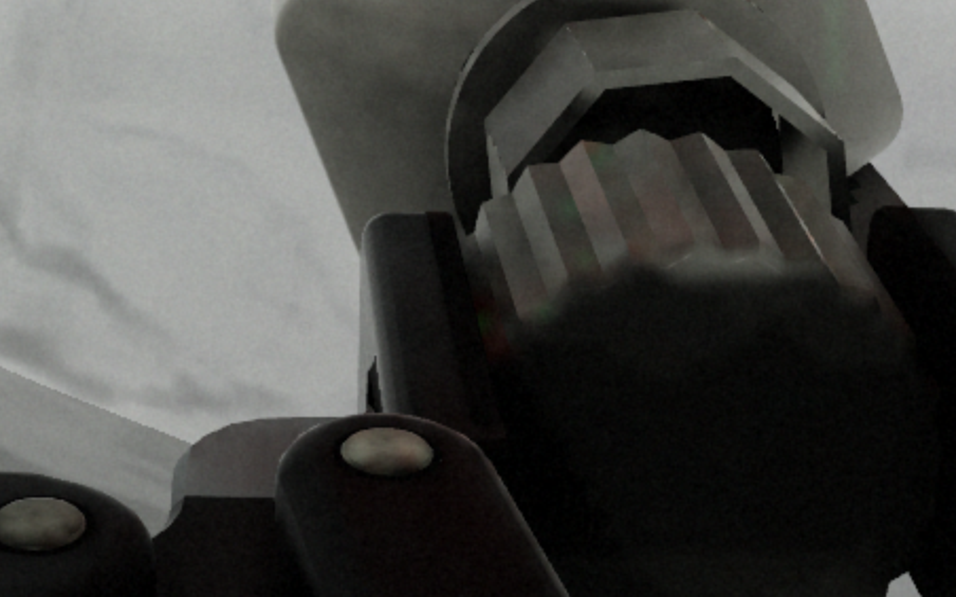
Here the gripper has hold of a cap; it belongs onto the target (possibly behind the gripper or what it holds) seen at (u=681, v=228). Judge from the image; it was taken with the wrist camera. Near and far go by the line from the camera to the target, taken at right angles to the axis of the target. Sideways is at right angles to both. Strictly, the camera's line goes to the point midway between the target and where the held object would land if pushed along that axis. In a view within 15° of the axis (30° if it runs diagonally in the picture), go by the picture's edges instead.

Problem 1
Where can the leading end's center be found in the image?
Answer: (649, 339)
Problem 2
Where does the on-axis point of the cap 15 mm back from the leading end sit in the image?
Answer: (692, 441)
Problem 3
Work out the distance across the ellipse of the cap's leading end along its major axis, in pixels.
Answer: 452 px
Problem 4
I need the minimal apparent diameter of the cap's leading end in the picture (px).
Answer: 410 px
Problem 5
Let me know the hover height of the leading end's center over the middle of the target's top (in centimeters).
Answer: 0.72 cm
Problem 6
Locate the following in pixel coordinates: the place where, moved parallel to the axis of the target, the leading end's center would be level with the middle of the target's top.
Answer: (632, 304)
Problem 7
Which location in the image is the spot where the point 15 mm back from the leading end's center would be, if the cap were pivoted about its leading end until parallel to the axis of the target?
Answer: (690, 425)
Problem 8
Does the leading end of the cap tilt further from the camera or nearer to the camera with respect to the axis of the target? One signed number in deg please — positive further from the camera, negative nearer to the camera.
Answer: -4
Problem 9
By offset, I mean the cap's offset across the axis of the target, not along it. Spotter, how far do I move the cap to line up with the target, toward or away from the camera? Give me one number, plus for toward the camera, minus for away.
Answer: +3.6 mm
